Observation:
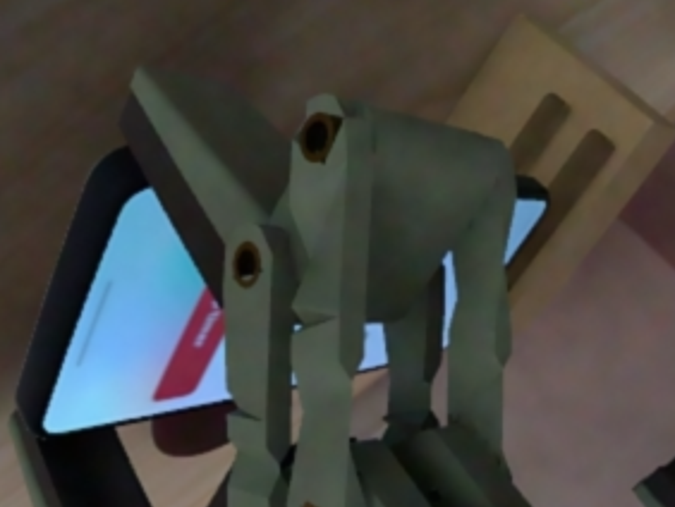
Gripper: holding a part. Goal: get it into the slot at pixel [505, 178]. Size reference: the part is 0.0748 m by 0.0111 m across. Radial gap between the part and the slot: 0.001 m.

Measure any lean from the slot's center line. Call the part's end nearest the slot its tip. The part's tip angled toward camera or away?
away
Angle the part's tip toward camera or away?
toward
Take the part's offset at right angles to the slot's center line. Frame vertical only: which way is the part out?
Toward the bottom
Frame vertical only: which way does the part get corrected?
Toward the top
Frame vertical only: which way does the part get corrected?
Toward the top
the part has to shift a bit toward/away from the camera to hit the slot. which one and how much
away, 13.1 mm
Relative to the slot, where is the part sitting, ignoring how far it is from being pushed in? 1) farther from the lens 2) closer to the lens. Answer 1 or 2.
2
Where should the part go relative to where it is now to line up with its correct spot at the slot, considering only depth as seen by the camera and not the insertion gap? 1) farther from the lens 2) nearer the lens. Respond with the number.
1
